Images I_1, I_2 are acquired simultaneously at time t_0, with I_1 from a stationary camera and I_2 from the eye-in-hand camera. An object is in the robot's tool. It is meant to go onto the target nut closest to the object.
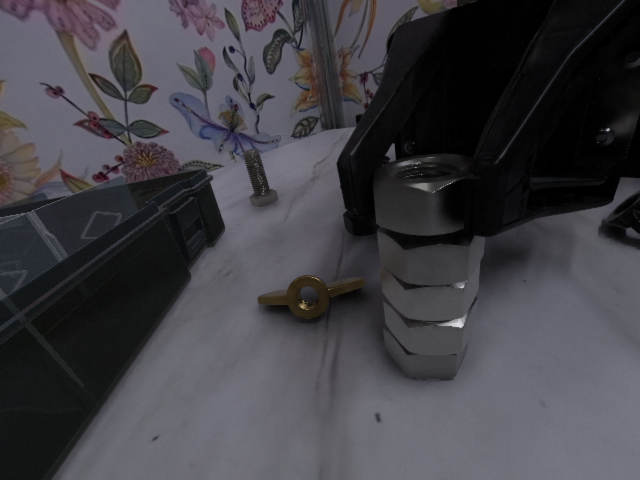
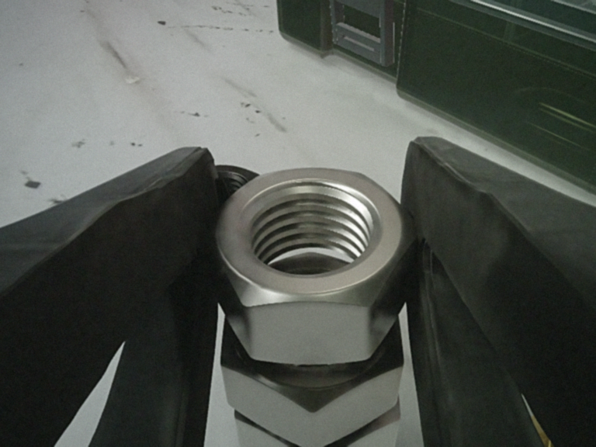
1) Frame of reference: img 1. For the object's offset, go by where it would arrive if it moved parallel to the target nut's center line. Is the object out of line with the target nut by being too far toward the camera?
Yes
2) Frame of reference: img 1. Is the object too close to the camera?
Yes.
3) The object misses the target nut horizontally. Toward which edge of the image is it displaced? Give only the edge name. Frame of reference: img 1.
left
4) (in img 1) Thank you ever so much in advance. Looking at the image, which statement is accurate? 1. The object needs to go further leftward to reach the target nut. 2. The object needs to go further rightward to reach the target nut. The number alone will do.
2
